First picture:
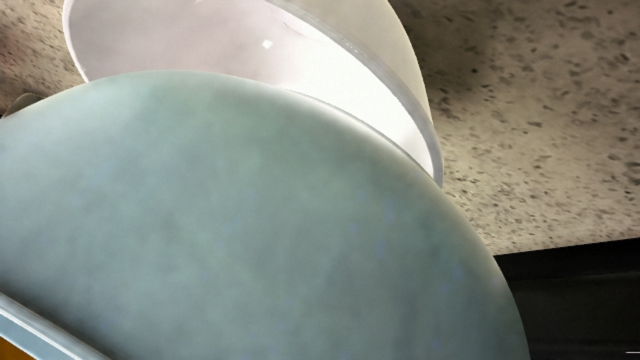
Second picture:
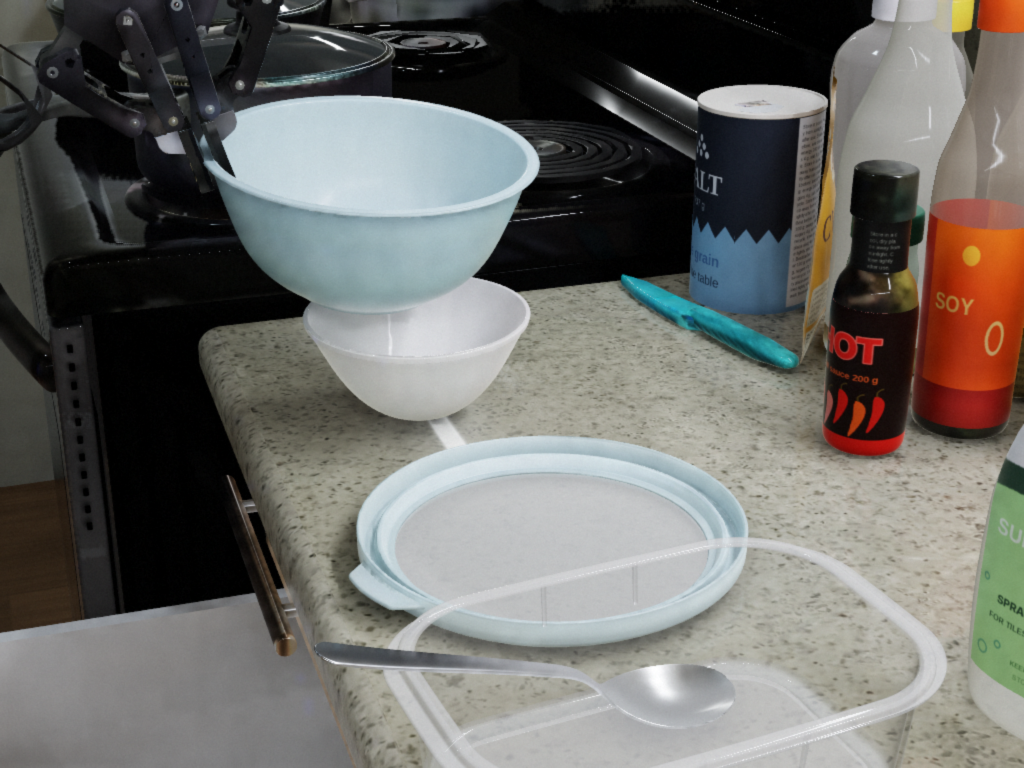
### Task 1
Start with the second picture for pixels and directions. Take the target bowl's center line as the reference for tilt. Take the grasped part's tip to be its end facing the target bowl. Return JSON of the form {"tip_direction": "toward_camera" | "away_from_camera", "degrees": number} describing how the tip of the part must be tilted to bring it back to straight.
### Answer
{"tip_direction": "toward_camera", "degrees": 5}
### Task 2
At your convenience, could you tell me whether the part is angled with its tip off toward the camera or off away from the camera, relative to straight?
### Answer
Away
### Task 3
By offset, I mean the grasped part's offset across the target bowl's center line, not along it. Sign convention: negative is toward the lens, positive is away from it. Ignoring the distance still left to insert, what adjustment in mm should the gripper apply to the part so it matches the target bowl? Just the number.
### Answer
-18.3
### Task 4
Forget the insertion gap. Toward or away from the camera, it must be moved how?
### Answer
Toward the camera
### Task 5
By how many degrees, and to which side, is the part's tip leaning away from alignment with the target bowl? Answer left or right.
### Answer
4 degrees, left
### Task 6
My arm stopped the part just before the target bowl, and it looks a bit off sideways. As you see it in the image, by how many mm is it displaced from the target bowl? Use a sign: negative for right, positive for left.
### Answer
+28.3 mm
